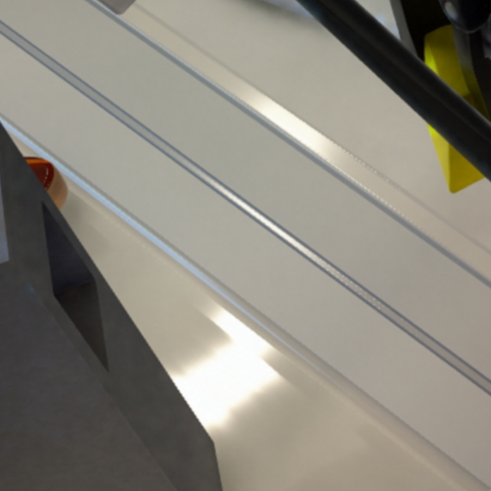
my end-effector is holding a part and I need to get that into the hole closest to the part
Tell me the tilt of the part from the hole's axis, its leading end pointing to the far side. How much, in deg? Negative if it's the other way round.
-12

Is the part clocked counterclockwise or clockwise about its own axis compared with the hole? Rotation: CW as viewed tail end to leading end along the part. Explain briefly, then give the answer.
Across its leading end, its midline runs from (434, 64) to (437, 157)
Matched to the hole, that would run from (435, 66) to (436, 155)
So it's rolled about 3° clockwise
Answer: Clockwise

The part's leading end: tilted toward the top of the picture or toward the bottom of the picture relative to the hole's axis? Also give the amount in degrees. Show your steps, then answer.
Leading end at (436, 112)
10 mm back along its center line: (479, 104)
If it were straight, that would be at (478, 96)
The difference has a component of 7.6 px toward the bottom of the picture
At about 4.45 px/mm, that's 7.6 / 4.45 = 1.7 mm
Its tail end leans asin(1.7 / 10) = 10° that way, so its leading end points toward the top of the picture
Answer: 10° up

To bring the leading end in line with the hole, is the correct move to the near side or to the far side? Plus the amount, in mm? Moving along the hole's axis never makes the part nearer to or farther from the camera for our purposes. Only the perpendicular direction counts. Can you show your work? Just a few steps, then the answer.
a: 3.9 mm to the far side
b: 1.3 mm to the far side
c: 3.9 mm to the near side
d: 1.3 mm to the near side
Leading end at (436, 112), hole at (75, 287)
Gap along the axis ≈ 91.3 mm
Pushed straight in, it lands at (65, 248)
Its miss has a component of 3.9 px to the far side
Scale that way ≈ 1.01 px/mm
Offset = 3.9 / 1.01 = 3.9 mm
Answer: c
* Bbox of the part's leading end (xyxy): [421, 28, 450, 195]
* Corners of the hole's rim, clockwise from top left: (40, 198), (95, 279), (109, 375), (53, 294)
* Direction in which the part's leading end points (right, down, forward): [-0.98, 0.18, -0.01]
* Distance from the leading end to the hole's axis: 10.0 mm
